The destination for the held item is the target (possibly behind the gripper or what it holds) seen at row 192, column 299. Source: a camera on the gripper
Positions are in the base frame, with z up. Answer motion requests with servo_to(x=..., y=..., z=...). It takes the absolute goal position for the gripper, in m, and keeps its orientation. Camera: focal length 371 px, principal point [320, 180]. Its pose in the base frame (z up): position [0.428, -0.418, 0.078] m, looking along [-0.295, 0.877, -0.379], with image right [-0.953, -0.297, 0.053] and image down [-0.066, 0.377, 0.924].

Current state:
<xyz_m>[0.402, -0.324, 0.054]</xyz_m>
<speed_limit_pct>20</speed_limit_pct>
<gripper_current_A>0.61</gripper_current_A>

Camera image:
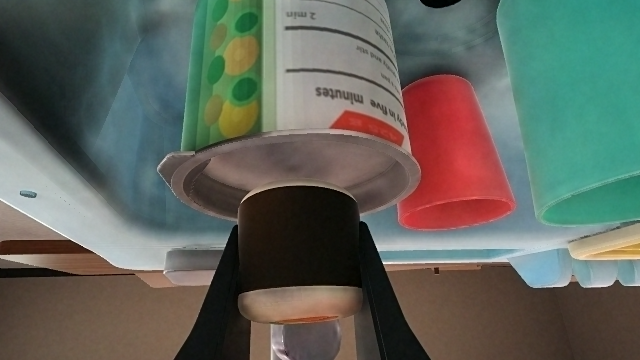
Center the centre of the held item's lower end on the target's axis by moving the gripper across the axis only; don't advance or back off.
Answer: servo_to(x=0.402, y=-0.326, z=0.054)

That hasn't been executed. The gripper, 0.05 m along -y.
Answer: servo_to(x=0.402, y=-0.374, z=0.054)
